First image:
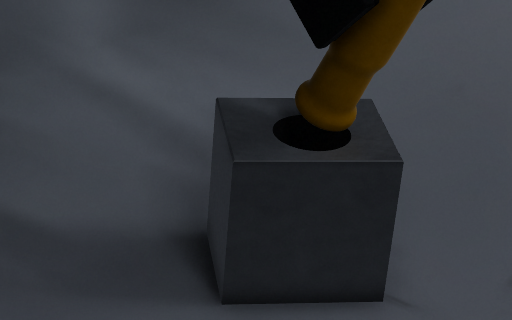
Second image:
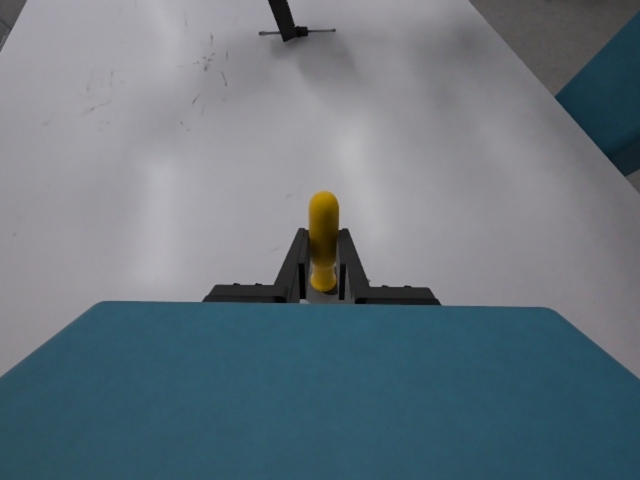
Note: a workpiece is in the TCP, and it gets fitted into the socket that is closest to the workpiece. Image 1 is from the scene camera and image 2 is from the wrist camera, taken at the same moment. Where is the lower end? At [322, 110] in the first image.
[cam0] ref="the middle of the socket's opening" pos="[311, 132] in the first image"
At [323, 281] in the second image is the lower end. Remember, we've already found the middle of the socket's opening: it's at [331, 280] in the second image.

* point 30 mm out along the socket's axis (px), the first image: [322, 38]
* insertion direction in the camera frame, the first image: [-0.08, 0.88, 0.47]
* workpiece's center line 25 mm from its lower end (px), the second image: [323, 258]
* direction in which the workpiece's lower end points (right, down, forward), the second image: [0.01, 0.73, 0.68]
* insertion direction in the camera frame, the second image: [-0.04, 0.41, 0.91]
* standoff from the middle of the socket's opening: 4.7 mm
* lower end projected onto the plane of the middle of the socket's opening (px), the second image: [323, 282]
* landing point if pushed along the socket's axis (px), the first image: [321, 124]

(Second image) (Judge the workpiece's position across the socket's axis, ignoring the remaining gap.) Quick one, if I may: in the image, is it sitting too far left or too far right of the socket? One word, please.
left

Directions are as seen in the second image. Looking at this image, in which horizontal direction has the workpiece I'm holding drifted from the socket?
To the left.

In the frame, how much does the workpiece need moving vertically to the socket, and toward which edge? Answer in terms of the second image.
2.4 mm, toward the top edge

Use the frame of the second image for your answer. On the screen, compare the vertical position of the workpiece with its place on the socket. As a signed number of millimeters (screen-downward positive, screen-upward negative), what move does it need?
-2.4 mm

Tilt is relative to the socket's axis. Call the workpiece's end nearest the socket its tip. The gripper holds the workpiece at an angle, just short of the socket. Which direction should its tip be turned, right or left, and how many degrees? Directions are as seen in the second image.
Left, 2 degrees

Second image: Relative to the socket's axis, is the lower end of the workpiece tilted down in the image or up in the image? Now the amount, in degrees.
down, 23 degrees
